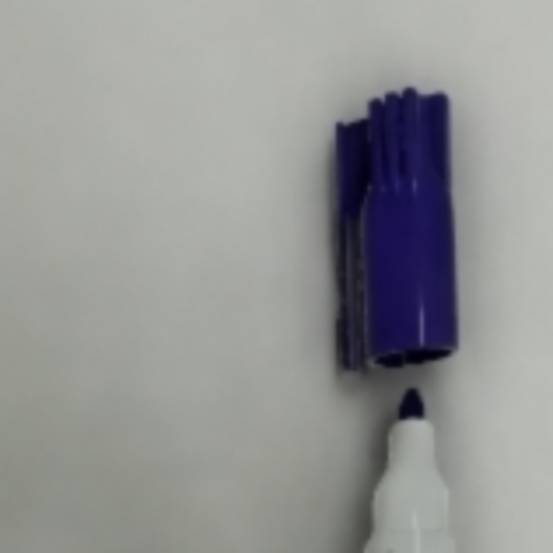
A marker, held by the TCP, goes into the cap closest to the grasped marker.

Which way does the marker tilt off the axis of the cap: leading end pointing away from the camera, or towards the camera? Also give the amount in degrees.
Away, 22°
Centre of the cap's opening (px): (412, 357)
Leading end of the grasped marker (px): (412, 388)
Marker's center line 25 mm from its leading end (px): (410, 525)
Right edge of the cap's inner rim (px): (451, 352)
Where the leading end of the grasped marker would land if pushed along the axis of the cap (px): (410, 357)
